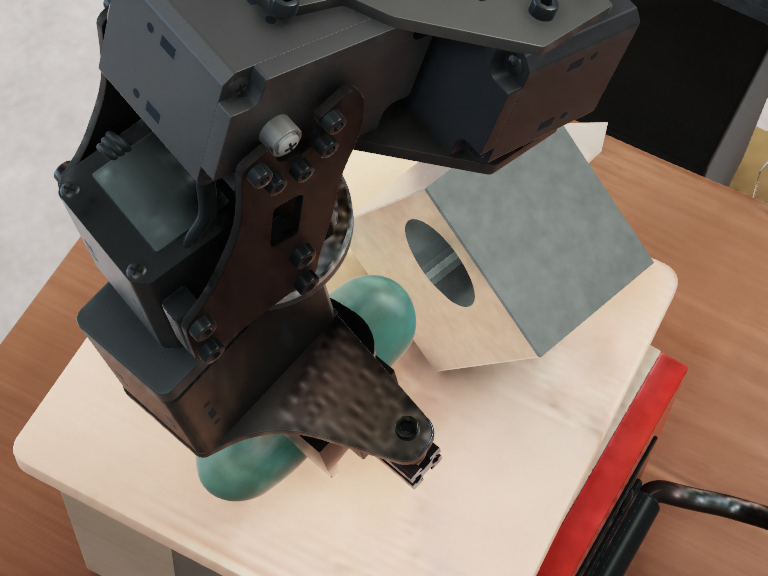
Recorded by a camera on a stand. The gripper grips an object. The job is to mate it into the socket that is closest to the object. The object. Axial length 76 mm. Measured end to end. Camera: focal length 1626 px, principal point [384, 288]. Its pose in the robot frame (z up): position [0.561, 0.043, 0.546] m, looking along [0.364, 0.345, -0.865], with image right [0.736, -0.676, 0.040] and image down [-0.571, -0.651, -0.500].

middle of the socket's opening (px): [439, 263]
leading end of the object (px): [401, 287]
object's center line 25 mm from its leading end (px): [339, 352]
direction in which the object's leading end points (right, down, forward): [0.68, -0.70, 0.20]

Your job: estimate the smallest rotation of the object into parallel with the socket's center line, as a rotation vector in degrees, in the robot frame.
[0, 12, -4]

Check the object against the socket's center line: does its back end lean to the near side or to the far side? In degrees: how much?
10° to the far side

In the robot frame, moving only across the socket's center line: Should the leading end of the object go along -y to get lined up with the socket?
yes

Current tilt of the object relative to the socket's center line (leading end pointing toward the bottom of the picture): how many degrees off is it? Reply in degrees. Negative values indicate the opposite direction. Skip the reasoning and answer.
-8

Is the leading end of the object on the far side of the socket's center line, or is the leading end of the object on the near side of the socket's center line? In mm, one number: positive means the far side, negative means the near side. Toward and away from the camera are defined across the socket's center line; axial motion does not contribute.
3.6

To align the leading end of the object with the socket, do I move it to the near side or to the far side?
near side

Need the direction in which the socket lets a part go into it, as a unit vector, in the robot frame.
[1.00, 0.00, 0.00]
